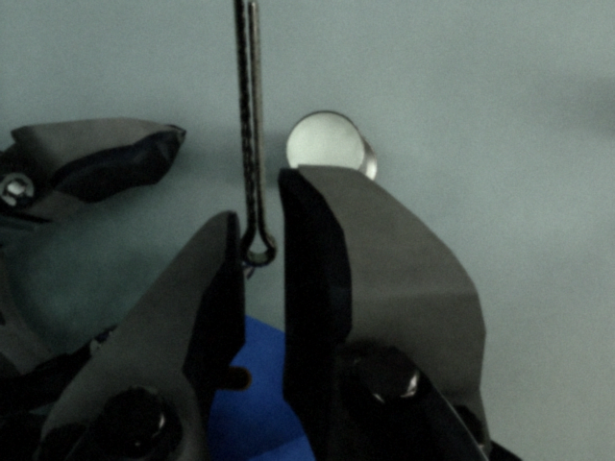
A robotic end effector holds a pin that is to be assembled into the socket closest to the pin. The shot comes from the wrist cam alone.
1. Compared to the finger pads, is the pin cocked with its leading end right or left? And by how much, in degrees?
1 degree left
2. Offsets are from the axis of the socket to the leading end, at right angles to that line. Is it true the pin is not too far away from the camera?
Yes
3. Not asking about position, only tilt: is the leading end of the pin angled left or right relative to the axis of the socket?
Right
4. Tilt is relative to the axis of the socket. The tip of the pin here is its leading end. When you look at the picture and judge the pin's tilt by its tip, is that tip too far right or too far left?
The tip is too far right.
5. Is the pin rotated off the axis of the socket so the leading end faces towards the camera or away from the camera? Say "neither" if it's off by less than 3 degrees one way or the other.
neither
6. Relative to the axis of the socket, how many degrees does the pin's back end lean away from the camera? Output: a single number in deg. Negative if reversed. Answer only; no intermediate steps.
1
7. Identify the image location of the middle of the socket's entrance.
[225, 377]
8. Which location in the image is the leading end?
[259, 265]
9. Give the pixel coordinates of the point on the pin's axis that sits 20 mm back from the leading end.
[254, 176]
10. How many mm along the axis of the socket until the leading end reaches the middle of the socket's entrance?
33.5 mm
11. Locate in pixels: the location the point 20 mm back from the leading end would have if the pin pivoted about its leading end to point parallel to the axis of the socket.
[273, 178]
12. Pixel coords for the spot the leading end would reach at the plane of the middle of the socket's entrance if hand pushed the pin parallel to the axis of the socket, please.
[240, 384]
